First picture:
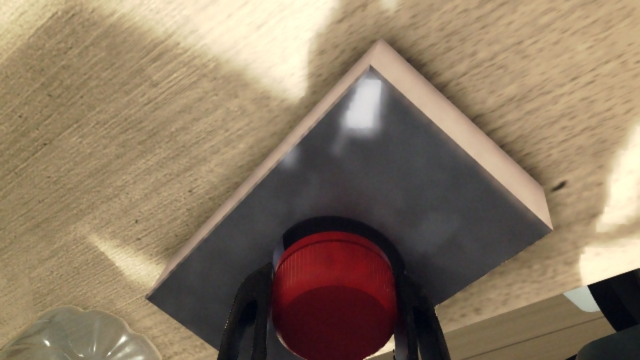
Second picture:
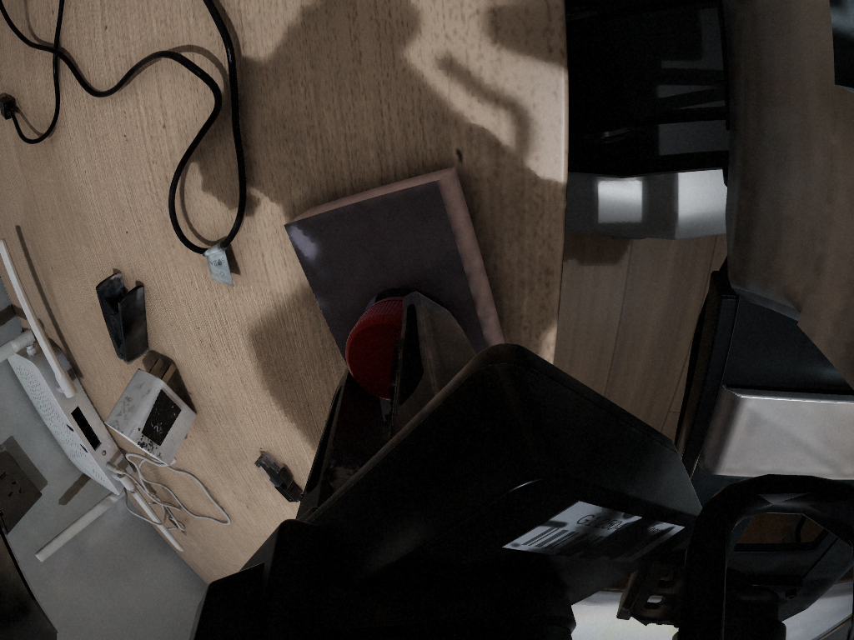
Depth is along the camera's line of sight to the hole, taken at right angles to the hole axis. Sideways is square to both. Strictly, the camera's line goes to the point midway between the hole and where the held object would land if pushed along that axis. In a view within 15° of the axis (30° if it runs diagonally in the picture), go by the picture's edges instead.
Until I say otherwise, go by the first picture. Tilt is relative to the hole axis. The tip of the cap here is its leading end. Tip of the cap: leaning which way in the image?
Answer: Left

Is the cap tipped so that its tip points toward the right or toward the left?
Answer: Its tip points toward the left.

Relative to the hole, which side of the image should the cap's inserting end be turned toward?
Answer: Right

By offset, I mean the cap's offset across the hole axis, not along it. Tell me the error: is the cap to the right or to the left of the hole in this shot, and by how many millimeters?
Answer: To the left, 1 millimeter

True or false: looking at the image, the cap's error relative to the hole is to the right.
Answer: False

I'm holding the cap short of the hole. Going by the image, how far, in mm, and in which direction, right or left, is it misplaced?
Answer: 1 mm, left

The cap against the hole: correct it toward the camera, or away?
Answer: away
